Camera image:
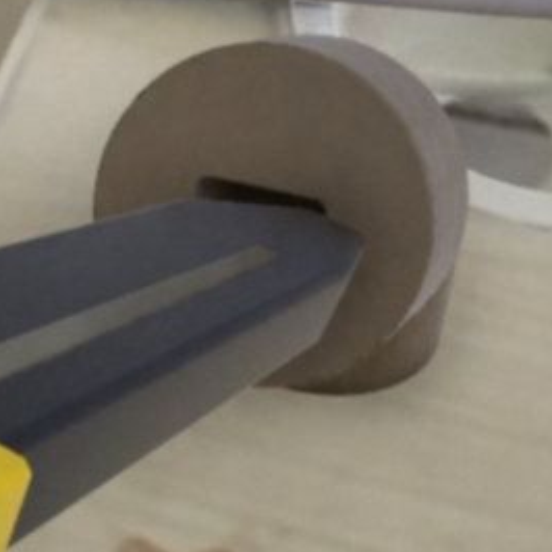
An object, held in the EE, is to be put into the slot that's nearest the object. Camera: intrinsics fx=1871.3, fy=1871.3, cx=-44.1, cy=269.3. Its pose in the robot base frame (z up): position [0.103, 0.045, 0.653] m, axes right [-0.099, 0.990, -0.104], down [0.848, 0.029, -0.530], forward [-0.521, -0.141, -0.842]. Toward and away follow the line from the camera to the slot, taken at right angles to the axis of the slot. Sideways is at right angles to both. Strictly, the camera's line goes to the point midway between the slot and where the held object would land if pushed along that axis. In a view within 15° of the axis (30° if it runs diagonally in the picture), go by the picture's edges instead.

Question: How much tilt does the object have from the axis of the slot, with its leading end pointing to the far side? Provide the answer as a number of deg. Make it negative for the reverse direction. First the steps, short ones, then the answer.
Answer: Leading end at (332, 232)
50 mm back along its center line: (150, 313)
If it were straight, that would be at (201, 310)
The difference has a component of 48.2 px to the far side
At about 10.75 px/mm, that's 48.2 / 10.75 = 4.5 mm
Its back end leans asin(4.5 / 50) = 5° that way, so its leading end points to the near side
Final answer: -5
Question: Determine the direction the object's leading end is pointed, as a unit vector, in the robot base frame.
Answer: [-0.63, 0.36, -0.69]
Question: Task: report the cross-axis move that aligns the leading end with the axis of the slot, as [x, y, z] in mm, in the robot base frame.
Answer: [-2.3, -8.9, -1.3]
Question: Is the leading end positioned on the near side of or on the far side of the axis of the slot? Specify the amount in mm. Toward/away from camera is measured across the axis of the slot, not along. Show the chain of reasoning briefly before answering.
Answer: Leading end at (332, 232), slot at (256, 218)
Gap along the axis ≈ 2.1 mm
Pushed straight in, it lands at (336, 230)
Its miss has a component of 64.6 px to the near side
Scale that way ≈ 8.63 px/mm
Offset = 64.6 / 8.63 = 7.5 mm
Final answer: near side, 7.5 mm
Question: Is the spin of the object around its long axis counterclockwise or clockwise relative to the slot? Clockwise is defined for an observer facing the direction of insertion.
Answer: clockwise
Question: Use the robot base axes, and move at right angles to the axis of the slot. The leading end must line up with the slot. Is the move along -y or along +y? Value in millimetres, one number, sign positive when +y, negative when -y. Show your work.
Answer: Move toward the bottom of the picture ≈ -5.5 mm, along [0.73, 0.50, -0.46]
Move to the far side ≈ 7.5 mm, along [0.23, -0.82, -0.52]
y: -5.5 × 0.5 + 7.5 × -0.82 = -8.9 mm
Final answer: -8.9
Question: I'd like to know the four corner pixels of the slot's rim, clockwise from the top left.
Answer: (198, 173), (327, 201), (315, 263), (187, 233)
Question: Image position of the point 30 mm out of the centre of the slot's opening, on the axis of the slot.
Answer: (176, 256)
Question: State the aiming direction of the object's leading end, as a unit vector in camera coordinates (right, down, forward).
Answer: [0.49, -0.16, 0.86]
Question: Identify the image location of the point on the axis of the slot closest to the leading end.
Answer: (251, 220)
